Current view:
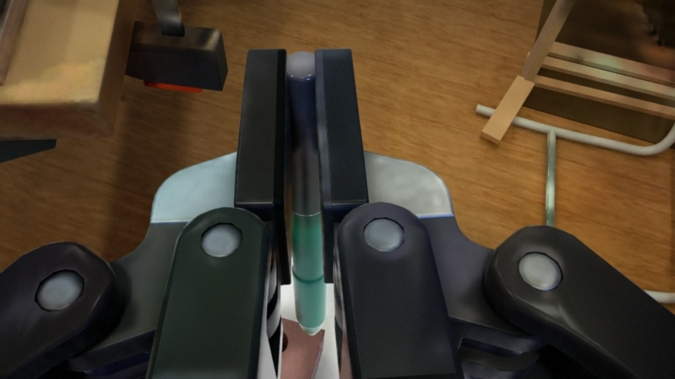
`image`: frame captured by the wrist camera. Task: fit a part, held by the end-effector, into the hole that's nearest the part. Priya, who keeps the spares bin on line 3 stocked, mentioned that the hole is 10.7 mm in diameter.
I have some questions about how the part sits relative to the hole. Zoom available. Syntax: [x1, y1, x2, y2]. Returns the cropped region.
[250, 199, 430, 379]
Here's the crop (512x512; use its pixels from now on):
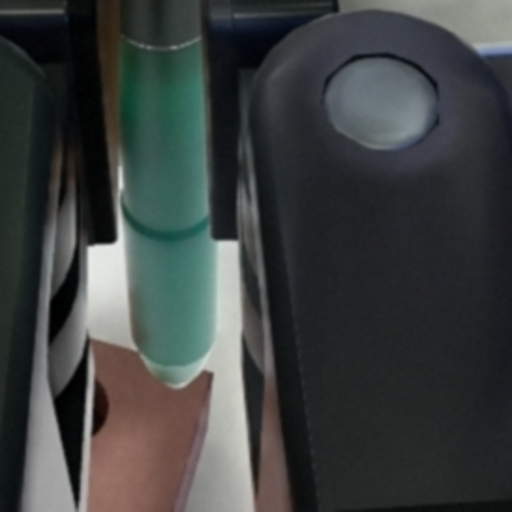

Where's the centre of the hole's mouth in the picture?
(70, 407)

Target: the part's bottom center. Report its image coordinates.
(176, 376)

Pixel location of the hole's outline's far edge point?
(69, 370)

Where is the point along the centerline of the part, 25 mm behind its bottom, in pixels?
(172, 278)

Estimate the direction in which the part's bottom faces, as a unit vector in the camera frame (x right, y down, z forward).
[-0.02, 0.62, 0.78]

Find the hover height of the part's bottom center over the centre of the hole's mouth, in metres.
0.0377

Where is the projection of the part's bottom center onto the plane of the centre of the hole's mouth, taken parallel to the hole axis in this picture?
(172, 461)

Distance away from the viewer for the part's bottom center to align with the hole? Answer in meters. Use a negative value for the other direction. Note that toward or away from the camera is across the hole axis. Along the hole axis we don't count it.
0.0088

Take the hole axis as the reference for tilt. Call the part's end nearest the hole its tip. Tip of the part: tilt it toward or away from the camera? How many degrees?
Away, 7°
